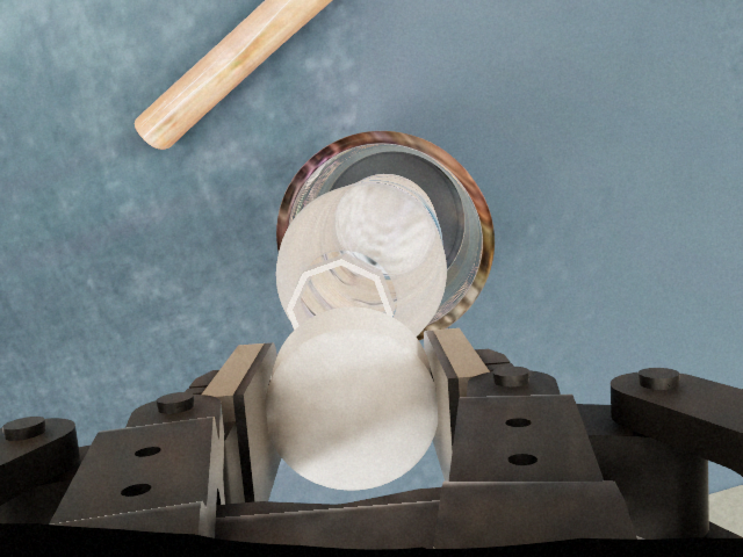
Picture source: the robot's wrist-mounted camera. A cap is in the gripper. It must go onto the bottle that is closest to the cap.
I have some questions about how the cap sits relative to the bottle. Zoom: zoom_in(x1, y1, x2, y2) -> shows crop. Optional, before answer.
zoom_in(210, 180, 540, 510)
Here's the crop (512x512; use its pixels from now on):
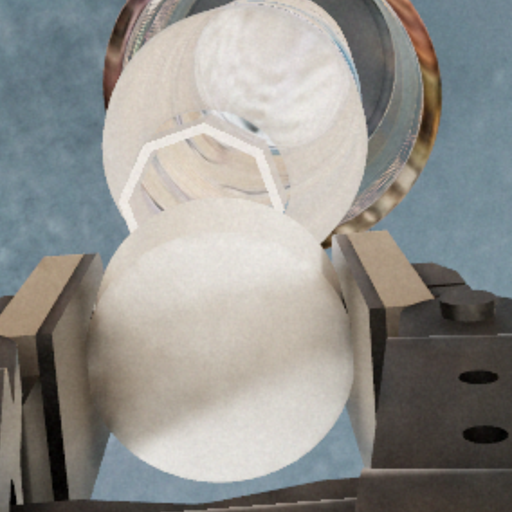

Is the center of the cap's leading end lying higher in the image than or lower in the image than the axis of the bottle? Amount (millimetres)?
lower, 6.9 mm

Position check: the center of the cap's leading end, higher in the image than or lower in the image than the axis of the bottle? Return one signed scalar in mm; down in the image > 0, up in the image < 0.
6.9

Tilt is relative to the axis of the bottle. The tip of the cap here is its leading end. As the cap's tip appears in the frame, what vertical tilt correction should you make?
Tip tilted down

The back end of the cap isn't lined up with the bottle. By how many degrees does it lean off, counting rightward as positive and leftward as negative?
+5°

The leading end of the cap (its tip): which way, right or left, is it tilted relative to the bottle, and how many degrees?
Left, 5°

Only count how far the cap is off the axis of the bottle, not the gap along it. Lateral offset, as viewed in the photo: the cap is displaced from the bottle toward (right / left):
Right
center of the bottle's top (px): x=201, y=205
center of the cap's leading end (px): x=220, y=315
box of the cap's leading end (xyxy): [96, 197, 343, 427]
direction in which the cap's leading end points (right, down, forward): [-0.02, -0.25, 0.97]

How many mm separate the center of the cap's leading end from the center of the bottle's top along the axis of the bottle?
Can't tell exactly when looking along the axis: probably 24 to 42 mm. A side view would settle it.
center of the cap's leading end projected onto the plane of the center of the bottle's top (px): x=241, y=250
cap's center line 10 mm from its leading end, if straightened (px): x=212, y=341
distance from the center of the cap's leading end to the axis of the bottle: 9.2 mm
